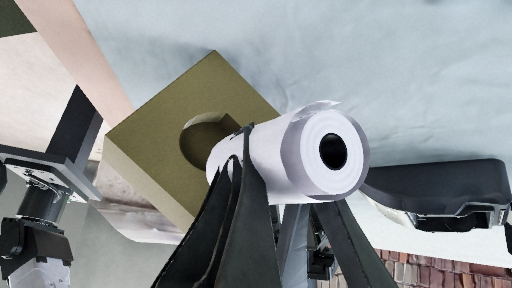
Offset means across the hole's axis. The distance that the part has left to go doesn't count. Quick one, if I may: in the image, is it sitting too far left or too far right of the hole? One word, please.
right
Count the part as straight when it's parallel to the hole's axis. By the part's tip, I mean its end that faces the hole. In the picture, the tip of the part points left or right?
left
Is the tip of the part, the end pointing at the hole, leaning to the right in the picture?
No
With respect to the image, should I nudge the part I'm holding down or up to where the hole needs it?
up
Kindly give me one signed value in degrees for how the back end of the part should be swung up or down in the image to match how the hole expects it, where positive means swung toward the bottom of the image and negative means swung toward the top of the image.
-9°
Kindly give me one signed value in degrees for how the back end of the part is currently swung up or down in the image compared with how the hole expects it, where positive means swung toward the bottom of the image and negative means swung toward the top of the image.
+9°
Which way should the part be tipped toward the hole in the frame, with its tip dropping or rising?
dropping
